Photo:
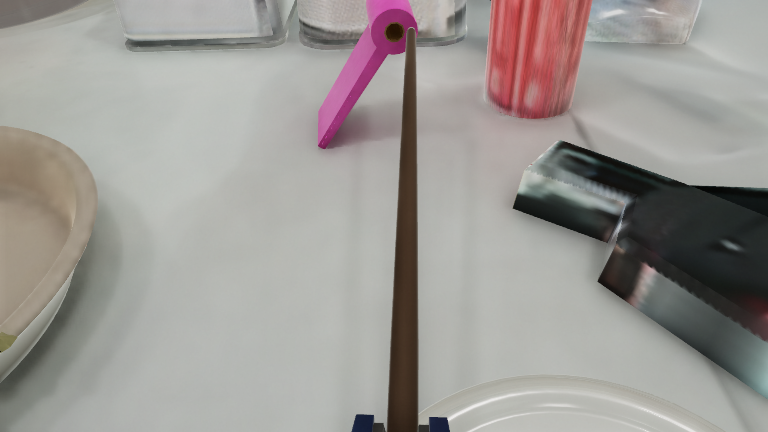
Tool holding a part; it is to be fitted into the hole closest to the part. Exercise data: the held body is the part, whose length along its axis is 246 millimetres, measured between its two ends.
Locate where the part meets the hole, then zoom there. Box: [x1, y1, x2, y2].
[350, 0, 450, 100]
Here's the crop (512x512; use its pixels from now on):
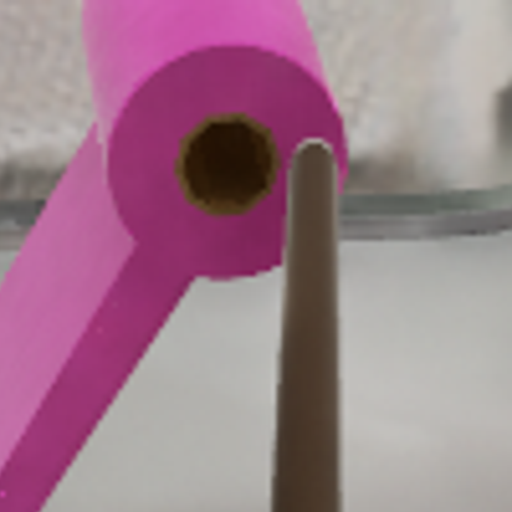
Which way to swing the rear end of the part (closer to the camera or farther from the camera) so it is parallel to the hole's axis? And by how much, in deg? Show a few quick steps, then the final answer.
If it were straight, the part would be seen about 22° from end-on
It's seen about 30° from end-on
Its rear end leans 30 - 22 = 8° farther from the camera, so its leading end points closer to the camera
Answer: Closer, 8°
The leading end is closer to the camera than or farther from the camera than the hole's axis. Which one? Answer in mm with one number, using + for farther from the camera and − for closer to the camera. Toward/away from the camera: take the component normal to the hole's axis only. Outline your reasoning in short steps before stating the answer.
Leading end at (314, 155), hole at (227, 165)
Gap along the axis ≈ 10.4 mm
Pushed straight in, it lands at (299, 111)
Its miss has a component of 27.6 px closer to the camera
Scale that way ≈ 11.15 px/mm
Offset = 27.6 / 11.15 = 2.5 mm
Answer: -2.5
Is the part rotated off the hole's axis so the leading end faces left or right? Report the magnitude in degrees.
Right, 10°
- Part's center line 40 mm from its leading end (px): (307, 436)
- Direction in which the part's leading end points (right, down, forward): [0.04, -0.75, 0.66]
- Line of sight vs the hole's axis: 21°
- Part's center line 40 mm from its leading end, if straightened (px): (379, 355)
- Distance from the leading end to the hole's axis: 7.7 mm
